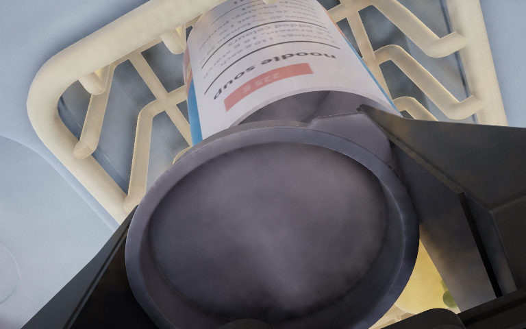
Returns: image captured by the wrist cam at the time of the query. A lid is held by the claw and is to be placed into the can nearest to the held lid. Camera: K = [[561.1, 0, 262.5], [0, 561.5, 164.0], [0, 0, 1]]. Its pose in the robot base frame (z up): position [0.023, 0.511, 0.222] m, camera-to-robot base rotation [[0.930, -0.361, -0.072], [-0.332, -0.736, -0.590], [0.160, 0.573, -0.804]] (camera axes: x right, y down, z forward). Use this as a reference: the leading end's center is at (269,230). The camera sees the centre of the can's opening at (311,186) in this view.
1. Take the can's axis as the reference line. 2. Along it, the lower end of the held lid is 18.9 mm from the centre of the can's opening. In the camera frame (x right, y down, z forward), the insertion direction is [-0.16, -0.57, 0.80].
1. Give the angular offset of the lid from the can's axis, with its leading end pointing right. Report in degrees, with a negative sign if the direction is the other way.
+1.6

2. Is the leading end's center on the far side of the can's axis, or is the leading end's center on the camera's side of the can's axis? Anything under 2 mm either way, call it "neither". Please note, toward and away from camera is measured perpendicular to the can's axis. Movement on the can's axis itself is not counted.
camera's side

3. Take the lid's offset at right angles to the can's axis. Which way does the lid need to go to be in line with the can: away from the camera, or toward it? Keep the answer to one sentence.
It needs to go away from the camera.

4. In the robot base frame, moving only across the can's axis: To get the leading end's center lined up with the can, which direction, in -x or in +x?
+x

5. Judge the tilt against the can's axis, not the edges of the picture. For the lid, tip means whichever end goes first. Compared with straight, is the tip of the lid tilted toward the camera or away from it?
The tip is tilted 7.0° away from the camera.

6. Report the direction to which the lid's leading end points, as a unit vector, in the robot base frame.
[0.02, -0.12, -0.99]

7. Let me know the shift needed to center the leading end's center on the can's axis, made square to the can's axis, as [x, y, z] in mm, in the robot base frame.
[13.1, -7.7, 0.0]

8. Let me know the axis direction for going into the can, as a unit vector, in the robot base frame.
[0.00, 0.00, -1.00]
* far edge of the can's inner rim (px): (331,258)
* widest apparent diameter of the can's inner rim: 218 px
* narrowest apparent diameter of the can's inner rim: 167 px
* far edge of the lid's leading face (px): (299,315)
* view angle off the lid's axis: 36.3°
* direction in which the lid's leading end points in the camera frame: [-0.10, -0.48, 0.87]
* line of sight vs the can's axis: 40.2°
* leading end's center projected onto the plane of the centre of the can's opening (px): (257,183)
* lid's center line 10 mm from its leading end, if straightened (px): (277,259)
